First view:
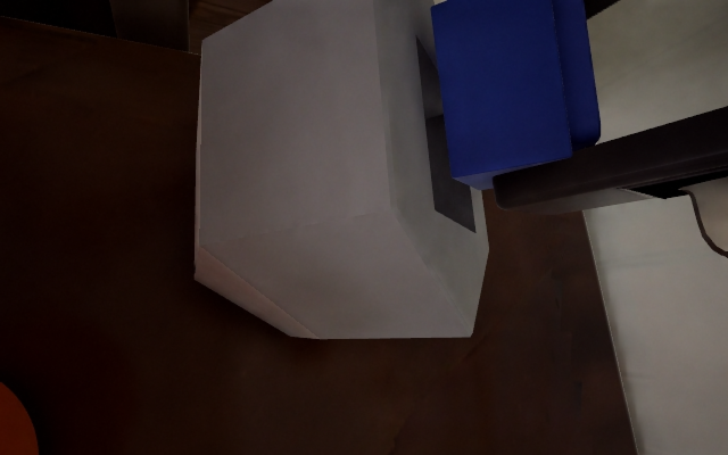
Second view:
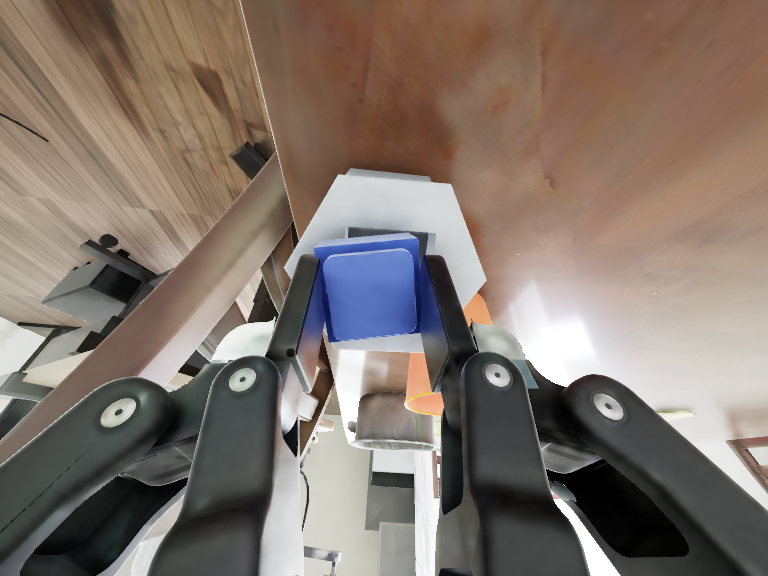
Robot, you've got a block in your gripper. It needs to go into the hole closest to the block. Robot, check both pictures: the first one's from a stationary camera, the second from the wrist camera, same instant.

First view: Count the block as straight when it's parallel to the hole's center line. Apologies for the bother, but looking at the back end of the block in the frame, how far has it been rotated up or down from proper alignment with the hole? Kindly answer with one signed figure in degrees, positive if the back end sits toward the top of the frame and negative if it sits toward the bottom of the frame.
-2°
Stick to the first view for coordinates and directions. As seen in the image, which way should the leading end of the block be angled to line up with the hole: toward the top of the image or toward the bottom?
bottom
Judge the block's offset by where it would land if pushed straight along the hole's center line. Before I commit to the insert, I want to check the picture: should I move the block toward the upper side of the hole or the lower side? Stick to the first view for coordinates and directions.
Move it toward the lower side in the picture.
